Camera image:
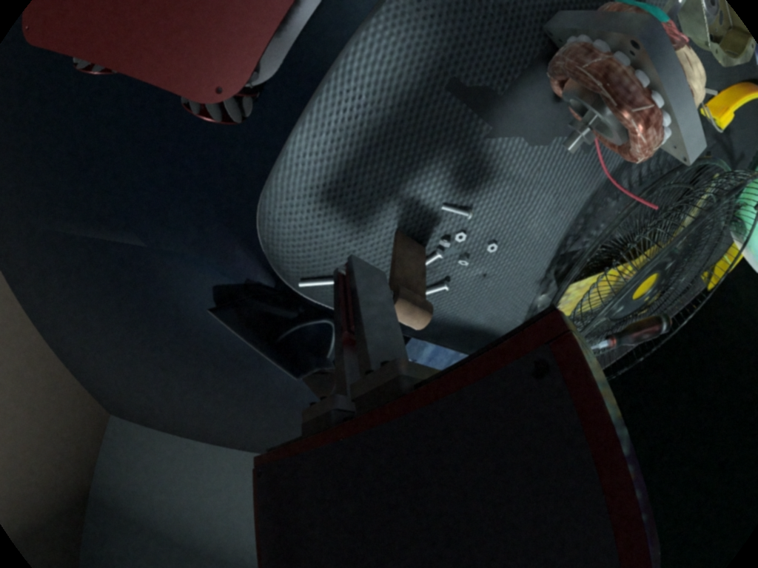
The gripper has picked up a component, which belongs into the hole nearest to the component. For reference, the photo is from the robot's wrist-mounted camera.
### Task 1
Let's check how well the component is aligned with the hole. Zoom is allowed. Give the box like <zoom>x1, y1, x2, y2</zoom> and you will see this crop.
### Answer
<zoom>340, 240, 440, 340</zoom>
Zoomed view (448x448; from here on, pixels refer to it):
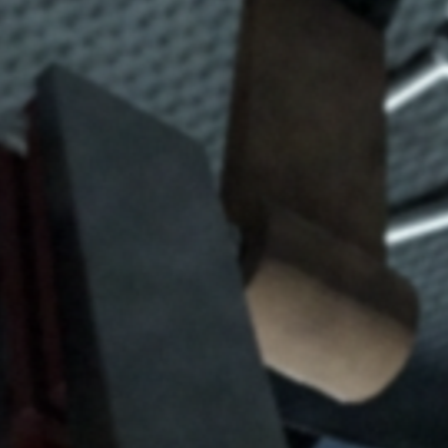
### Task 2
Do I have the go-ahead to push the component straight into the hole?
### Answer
Not yet. Swing the component's rear end 3° toward the bottom of the picture and 4° to the far side, pivoting on its leading end. Move the component 1.9 mm to the far side. Then slide it straight in.
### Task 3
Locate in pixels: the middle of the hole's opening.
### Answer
[220, 259]
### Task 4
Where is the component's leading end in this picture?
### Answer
[225, 256]
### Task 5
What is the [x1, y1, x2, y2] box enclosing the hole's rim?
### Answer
[195, 222, 246, 296]
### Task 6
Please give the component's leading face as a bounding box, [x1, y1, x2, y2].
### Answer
[204, 228, 248, 284]
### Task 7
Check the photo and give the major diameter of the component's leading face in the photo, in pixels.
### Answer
62 px
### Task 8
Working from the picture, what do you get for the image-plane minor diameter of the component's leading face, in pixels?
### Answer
34 px
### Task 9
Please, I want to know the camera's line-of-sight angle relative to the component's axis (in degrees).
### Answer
57°
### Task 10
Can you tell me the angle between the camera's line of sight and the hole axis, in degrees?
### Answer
60°
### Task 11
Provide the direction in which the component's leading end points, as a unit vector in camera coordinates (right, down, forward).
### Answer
[0.73, 0.45, 0.51]
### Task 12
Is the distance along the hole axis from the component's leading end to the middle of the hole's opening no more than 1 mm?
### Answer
yes
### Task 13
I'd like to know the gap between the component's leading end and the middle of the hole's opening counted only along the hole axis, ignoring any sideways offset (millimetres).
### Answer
0.6 mm
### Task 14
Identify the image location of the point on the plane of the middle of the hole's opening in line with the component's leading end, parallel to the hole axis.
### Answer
[229, 258]
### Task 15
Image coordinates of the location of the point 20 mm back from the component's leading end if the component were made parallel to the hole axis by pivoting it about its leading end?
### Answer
[96, 189]
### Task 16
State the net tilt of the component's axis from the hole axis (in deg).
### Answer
5°
